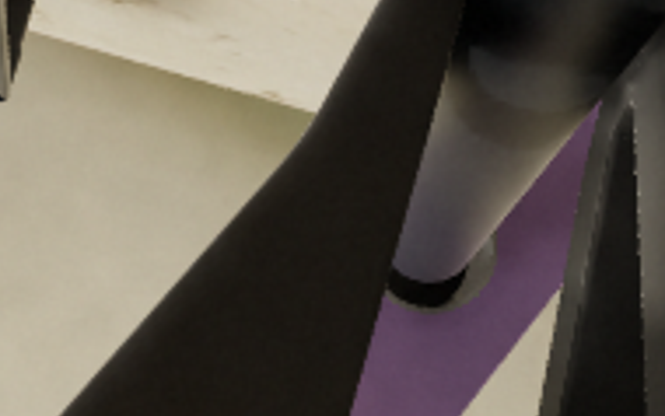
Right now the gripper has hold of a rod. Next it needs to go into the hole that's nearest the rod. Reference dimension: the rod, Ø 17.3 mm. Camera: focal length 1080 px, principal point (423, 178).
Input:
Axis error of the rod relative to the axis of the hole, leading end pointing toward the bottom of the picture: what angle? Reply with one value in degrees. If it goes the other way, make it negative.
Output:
4
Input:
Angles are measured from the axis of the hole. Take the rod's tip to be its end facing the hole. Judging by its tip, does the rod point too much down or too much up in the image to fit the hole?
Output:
down
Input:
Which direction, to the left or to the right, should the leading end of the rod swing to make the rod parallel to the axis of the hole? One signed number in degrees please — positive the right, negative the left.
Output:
-6
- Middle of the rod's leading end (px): (428, 233)
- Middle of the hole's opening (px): (430, 243)
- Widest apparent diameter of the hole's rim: 128 px
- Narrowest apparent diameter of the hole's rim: 123 px
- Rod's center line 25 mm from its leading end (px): (446, 199)
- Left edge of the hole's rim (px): (366, 241)
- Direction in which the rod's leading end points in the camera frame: [-0.11, 0.26, 0.96]
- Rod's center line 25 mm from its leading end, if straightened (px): (464, 210)
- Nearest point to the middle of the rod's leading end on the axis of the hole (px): (438, 238)
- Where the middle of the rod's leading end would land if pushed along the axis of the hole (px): (420, 238)
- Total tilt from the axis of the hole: 7°
